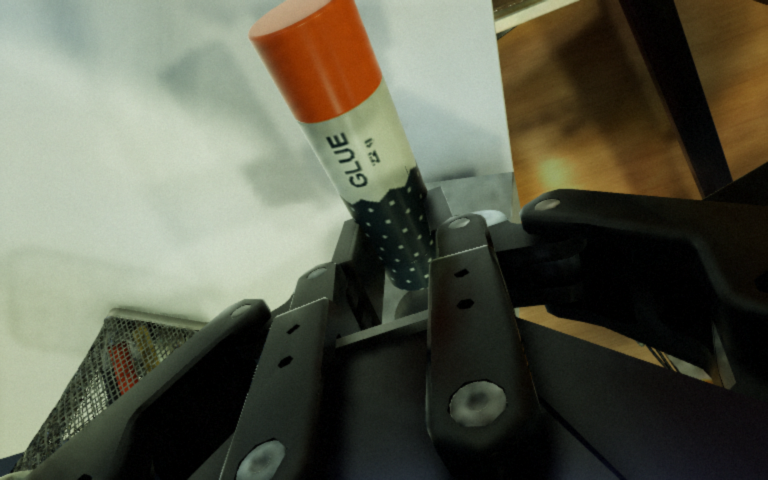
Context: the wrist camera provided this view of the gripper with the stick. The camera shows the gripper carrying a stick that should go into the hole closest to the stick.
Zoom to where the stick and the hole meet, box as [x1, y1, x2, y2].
[230, 30, 610, 410]
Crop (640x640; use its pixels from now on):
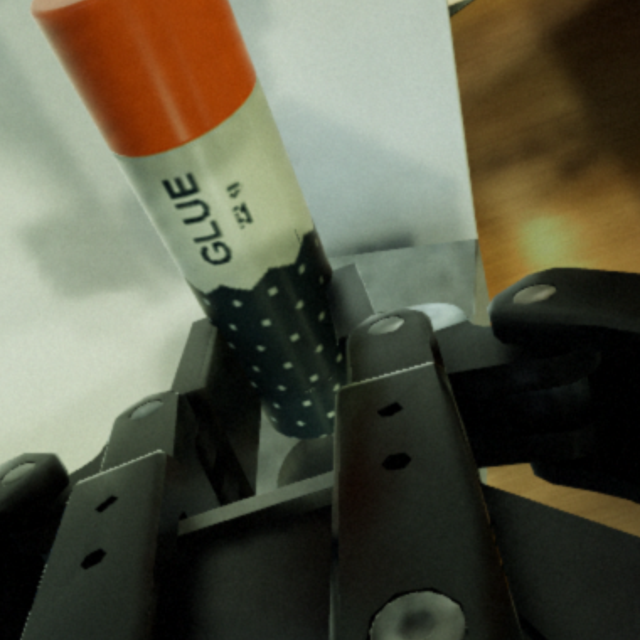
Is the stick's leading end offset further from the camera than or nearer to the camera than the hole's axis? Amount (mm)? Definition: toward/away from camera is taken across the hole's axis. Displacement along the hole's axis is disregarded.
Further, 4.6 mm
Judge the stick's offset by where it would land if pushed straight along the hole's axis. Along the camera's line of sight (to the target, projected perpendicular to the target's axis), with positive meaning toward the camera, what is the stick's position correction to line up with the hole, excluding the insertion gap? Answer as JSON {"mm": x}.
{"mm": 4.6}
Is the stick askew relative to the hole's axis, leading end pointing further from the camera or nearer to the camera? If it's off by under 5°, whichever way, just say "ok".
ok
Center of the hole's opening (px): (337, 474)
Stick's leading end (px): (317, 393)
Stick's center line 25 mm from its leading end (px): (279, 317)
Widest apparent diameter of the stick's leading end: 115 px
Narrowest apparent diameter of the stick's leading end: 84 px
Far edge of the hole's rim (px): (315, 429)
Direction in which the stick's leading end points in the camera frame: [0.36, 0.65, 0.66]
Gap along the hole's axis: 24.5 mm
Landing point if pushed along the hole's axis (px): (346, 453)
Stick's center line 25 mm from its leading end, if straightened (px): (280, 317)
